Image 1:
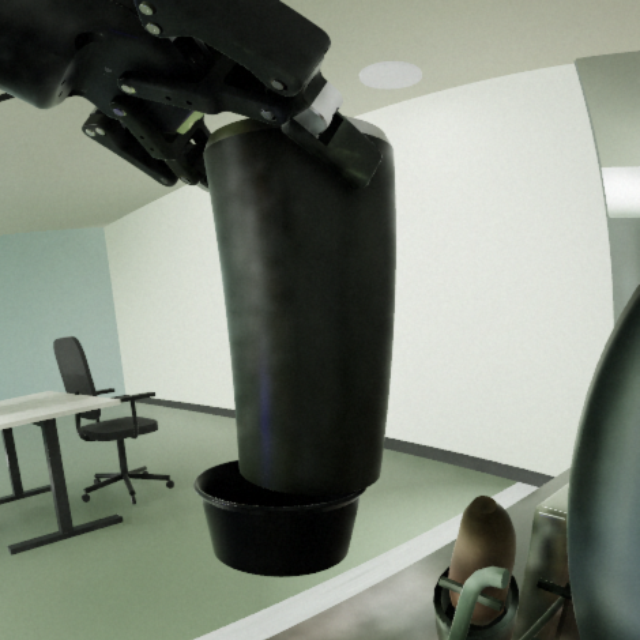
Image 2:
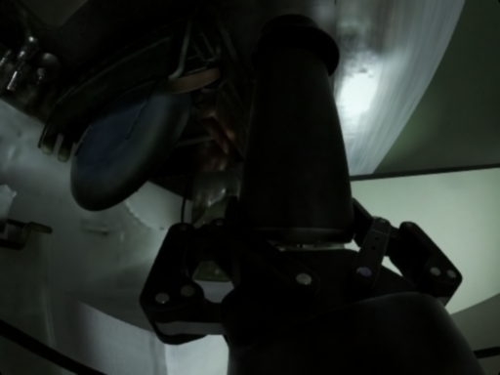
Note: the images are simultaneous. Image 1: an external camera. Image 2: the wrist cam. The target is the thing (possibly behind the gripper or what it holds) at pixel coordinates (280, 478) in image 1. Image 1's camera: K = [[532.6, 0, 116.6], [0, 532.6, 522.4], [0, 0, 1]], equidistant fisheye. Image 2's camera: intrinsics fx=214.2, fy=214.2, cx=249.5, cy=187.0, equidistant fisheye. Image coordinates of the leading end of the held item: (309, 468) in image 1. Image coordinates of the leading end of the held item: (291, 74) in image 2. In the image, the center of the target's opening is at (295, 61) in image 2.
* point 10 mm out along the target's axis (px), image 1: (280, 458)
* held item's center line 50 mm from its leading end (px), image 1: (309, 367)
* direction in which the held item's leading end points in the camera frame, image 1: [0.11, 0.91, 0.41]
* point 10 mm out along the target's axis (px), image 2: (297, 68)
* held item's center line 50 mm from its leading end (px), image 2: (294, 113)
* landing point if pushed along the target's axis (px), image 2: (291, 72)
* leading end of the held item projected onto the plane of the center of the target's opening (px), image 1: (310, 475)
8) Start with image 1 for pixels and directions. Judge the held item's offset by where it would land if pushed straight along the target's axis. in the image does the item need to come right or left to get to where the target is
left
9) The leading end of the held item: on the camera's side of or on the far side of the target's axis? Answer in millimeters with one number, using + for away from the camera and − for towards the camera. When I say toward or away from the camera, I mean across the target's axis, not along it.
5
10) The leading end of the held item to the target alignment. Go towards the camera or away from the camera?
towards
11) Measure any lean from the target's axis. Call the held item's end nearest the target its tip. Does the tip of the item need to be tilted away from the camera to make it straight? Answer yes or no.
no
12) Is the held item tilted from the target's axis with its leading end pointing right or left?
left
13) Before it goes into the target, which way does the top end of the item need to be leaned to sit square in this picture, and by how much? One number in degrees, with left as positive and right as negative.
2°
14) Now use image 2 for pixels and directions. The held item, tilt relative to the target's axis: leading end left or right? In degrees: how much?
right, 4°
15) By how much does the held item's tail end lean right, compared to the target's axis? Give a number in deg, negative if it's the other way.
-4
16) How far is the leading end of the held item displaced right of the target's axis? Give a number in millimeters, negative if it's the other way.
-7
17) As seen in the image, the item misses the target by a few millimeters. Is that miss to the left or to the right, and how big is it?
To the left, 7 mm
